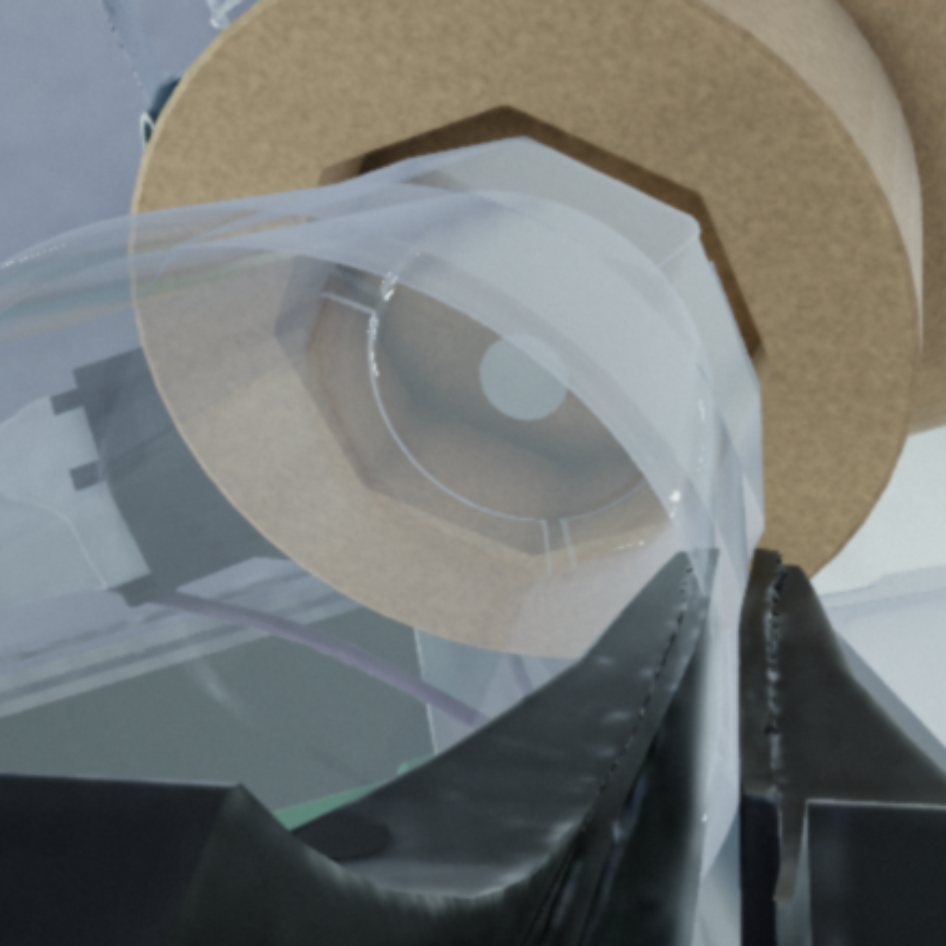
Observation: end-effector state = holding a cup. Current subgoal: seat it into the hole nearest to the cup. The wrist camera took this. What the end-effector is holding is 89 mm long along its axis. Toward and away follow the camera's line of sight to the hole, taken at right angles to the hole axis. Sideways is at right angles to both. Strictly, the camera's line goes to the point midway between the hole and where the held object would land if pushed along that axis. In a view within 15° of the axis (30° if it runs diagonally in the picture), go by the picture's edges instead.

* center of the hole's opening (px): (520, 350)
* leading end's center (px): (530, 369)
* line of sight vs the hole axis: 31 degrees
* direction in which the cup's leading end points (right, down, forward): [0.11, -0.38, 0.92]
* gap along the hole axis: 8.5 mm
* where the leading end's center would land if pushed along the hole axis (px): (543, 342)
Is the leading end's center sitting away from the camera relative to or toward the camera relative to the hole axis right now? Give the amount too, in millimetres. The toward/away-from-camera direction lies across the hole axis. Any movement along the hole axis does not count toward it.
toward, 3.0 mm
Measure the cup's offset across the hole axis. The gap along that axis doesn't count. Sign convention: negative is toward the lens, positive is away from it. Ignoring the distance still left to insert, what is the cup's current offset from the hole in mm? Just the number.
-3.0
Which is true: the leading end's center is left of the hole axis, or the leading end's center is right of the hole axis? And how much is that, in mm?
right, 2.4 mm
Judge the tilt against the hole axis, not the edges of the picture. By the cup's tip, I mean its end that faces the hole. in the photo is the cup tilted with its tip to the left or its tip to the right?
right
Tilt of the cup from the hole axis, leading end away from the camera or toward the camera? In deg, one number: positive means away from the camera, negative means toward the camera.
9
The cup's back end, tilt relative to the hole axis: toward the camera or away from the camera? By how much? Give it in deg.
toward, 9 degrees
